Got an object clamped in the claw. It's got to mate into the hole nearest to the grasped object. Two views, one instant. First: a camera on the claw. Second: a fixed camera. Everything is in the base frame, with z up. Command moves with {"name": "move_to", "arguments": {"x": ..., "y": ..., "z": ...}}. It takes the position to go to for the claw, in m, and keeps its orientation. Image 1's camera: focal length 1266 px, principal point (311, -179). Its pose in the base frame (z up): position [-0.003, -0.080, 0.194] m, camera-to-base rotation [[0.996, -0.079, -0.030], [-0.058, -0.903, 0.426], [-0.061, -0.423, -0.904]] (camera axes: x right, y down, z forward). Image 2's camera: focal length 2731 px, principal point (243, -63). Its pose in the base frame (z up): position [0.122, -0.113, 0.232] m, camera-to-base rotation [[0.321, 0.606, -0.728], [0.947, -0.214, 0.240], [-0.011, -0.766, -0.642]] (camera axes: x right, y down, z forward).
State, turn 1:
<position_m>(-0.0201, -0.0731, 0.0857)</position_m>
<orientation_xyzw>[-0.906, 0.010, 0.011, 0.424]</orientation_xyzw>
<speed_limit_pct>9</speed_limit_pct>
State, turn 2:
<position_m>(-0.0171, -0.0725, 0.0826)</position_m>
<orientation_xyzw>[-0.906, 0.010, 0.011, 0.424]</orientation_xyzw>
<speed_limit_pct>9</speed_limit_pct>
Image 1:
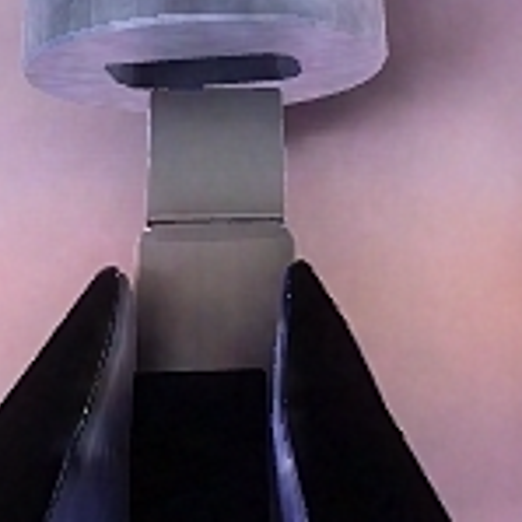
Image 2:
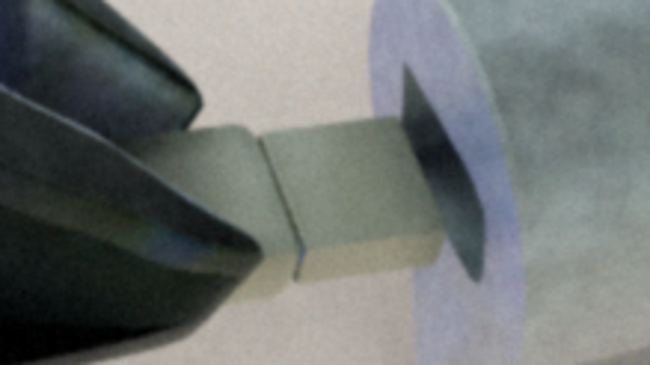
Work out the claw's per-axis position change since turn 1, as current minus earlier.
(0.0030, 0.0006, -0.0031)

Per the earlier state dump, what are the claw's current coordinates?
(-0.0171, -0.0725, 0.0826)
